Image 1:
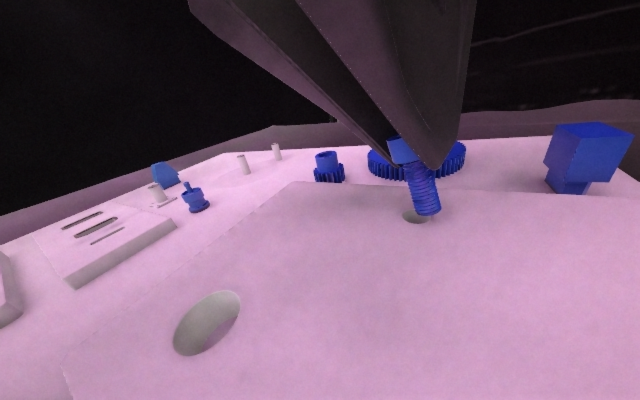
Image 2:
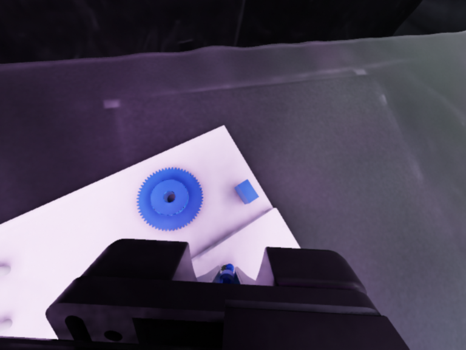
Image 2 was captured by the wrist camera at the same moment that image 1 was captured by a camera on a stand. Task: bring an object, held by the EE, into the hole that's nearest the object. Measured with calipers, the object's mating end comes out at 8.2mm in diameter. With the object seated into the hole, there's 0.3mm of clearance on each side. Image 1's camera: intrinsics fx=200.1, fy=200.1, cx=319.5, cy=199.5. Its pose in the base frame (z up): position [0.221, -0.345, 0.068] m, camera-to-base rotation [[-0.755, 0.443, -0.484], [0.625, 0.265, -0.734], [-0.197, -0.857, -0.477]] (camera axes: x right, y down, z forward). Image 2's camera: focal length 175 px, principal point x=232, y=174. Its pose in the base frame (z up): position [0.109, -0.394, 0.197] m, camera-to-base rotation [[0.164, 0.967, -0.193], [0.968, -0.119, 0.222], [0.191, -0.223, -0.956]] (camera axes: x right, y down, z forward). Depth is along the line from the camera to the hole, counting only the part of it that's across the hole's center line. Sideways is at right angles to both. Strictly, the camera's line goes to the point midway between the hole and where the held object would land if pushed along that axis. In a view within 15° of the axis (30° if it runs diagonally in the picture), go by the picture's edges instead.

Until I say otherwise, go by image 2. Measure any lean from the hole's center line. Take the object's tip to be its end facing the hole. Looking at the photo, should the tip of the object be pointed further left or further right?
It should be pointed further left.
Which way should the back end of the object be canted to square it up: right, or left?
It should be canted right.
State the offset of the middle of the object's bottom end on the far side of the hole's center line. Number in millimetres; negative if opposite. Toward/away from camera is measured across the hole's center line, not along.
-0.1
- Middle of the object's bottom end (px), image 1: x=428, y=210
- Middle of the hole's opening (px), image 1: x=416, y=215
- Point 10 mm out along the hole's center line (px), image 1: x=417, y=191
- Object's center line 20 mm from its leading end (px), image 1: x=413, y=156
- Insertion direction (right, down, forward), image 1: [0.20, 0.86, 0.48]
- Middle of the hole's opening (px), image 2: x=225, y=269
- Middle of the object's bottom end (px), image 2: x=229, y=268
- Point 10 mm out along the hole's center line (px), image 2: x=227, y=273
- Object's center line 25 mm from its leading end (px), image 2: x=226, y=280
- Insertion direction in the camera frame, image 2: [-0.19, 0.22, 0.96]
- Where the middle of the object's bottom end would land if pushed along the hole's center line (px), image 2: x=229, y=267
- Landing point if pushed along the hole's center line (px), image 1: x=427, y=216
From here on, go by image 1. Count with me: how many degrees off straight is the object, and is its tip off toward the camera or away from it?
5 degrees, toward the camera.
